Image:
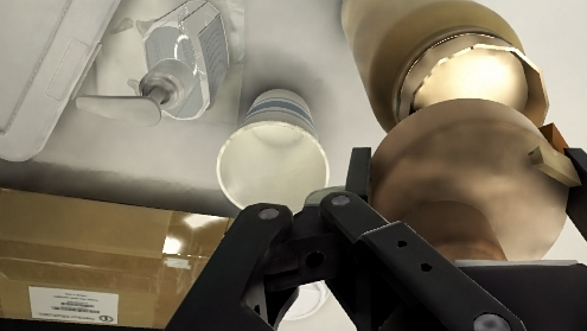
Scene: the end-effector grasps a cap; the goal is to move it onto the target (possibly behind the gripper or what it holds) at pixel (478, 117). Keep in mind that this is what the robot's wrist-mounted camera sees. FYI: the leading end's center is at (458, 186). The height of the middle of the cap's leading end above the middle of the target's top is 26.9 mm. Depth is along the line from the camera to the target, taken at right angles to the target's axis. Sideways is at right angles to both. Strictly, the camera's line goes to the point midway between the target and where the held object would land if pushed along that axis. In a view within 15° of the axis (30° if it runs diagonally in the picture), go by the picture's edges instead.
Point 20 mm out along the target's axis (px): (496, 136)
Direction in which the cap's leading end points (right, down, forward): [-0.09, -0.39, 0.92]
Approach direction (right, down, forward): [-0.18, -0.42, 0.89]
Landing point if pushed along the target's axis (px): (440, 154)
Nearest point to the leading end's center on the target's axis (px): (503, 144)
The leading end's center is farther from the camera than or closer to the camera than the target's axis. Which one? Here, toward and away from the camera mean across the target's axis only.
Farther
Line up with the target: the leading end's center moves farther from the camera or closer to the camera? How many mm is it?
Closer, 4.1 mm
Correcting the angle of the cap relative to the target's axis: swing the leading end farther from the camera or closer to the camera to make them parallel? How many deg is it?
Closer, 5°
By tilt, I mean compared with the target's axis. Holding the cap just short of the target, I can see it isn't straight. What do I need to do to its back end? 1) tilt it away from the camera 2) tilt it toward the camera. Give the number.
1
